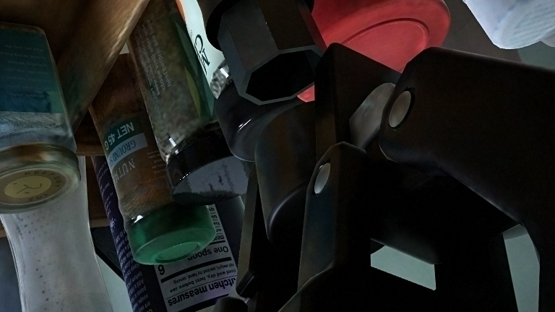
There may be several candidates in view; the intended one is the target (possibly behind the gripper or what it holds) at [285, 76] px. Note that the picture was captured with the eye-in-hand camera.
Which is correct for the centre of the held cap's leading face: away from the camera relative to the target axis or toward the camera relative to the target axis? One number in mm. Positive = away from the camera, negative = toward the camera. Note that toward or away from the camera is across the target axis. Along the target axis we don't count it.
0.1
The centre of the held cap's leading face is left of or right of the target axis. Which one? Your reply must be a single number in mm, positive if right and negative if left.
0.1
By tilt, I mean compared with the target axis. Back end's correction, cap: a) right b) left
a
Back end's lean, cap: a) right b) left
b
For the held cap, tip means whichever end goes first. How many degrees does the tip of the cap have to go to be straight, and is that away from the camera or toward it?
22°, toward the camera
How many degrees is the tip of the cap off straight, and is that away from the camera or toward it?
22°, away from the camera
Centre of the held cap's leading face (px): [317, 148]
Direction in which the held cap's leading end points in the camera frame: [-0.16, -0.69, 0.71]
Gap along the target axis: 18.4 mm
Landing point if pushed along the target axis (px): [286, 76]
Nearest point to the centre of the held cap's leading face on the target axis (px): [316, 148]
